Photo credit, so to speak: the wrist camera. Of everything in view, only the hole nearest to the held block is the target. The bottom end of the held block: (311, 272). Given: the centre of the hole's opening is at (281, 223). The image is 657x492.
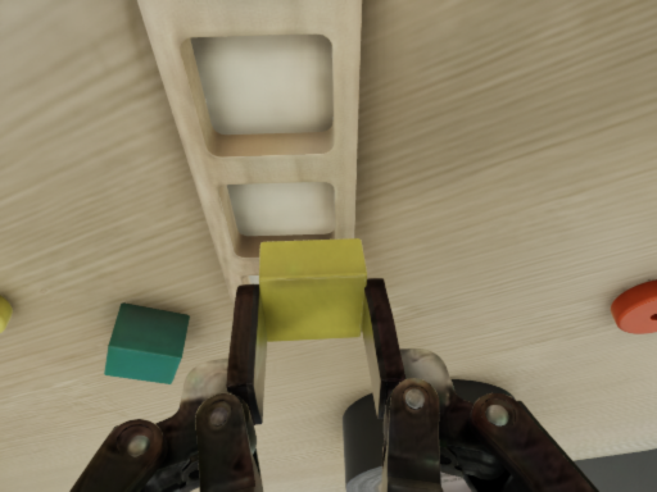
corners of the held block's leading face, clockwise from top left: (259, 240), (361, 236), (355, 300), (266, 304)
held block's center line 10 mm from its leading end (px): (312, 295)
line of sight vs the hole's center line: 47°
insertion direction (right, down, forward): [-0.02, -0.76, 0.64]
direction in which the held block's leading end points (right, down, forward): [-0.08, -0.68, 0.73]
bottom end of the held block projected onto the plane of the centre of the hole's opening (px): (311, 223)
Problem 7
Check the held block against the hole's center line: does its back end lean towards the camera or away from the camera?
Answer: towards
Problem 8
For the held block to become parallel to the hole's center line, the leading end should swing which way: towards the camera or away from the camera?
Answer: towards
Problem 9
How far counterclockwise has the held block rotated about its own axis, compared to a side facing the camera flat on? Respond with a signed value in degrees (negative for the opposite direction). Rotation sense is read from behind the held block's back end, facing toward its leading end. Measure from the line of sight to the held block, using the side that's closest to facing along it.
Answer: -2
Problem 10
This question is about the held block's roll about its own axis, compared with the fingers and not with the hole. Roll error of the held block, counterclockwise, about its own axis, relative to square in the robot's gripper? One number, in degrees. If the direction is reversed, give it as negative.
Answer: -3
